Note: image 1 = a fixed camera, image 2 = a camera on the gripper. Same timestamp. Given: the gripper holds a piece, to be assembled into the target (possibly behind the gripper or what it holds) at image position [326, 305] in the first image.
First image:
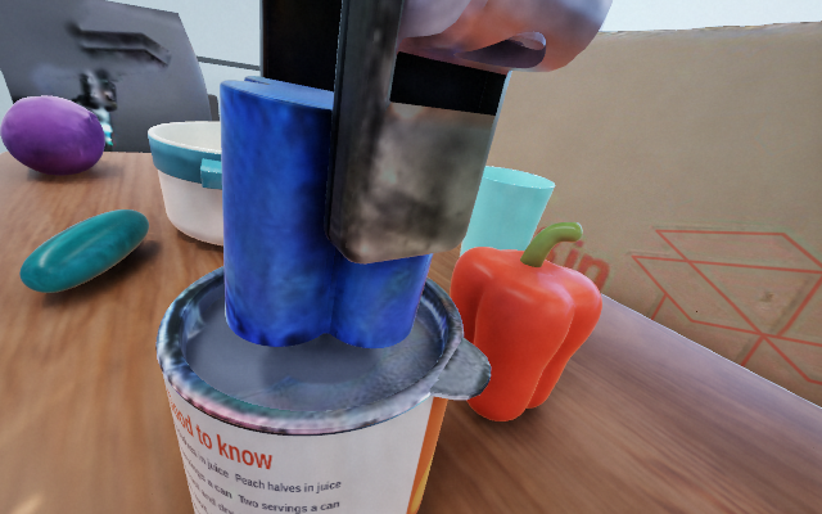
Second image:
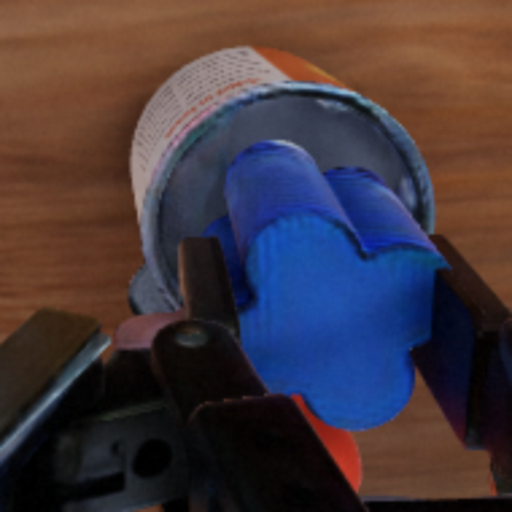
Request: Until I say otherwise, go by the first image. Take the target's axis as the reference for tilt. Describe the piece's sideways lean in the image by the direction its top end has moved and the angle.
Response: Right, 4.3°
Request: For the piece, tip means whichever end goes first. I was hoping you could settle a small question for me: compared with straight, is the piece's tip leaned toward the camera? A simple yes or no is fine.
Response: No
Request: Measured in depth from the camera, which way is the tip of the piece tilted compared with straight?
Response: Away from the camera
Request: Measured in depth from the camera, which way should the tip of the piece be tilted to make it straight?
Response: Toward the camera
